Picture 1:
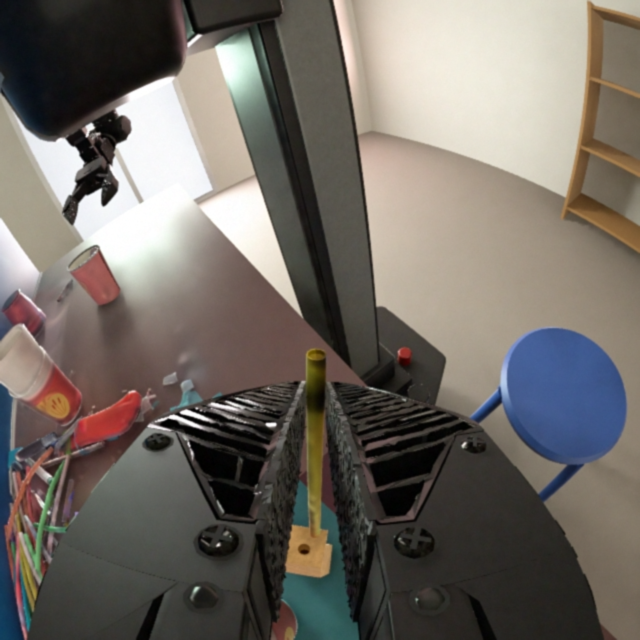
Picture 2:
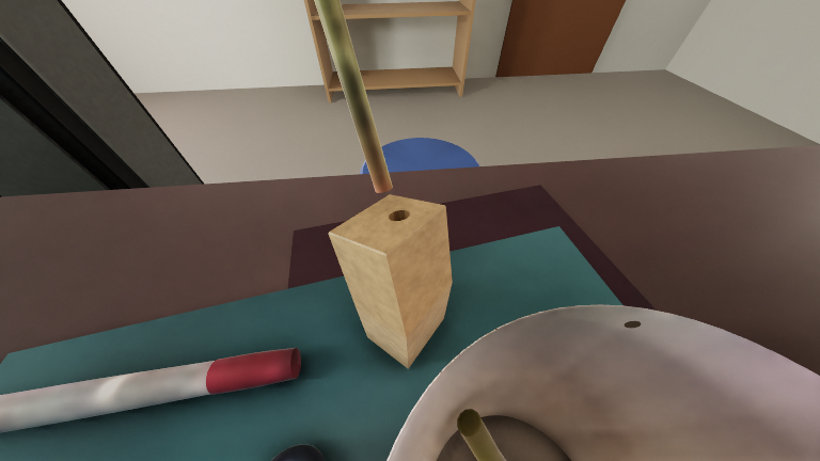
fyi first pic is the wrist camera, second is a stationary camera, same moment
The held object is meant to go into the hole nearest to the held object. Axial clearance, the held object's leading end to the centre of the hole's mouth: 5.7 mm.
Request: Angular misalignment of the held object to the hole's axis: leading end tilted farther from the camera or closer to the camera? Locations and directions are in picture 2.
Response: closer

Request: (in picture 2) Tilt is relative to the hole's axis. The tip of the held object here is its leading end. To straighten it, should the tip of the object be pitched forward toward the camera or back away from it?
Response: The tip should be pitched back away from the camera.

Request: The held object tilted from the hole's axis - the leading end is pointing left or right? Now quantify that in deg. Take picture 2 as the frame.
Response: right, 4.3°

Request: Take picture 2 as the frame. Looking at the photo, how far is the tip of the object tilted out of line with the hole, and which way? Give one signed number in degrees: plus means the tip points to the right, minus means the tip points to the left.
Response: 4.3°

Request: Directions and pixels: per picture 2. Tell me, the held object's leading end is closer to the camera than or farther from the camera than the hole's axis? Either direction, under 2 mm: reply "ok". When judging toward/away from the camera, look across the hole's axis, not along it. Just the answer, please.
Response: farther

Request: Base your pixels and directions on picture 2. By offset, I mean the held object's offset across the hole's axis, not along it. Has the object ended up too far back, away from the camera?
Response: Yes
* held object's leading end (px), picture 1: (314, 533)
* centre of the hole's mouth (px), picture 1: (304, 549)
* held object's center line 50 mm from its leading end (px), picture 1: (315, 491)
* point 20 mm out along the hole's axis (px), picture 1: (303, 539)
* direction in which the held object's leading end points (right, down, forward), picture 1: [-0.02, 0.88, 0.47]
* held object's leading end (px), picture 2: (384, 189)
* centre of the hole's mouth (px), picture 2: (399, 215)
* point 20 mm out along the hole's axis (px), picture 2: (387, 152)
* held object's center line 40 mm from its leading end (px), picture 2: (342, 48)
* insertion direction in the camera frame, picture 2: [0.15, 0.84, 0.52]
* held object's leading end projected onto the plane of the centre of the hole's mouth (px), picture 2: (387, 204)
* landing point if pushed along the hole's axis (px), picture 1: (314, 536)

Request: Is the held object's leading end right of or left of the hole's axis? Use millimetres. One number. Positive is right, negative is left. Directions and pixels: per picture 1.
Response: 6.3

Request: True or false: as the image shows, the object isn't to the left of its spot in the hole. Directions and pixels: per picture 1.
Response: True
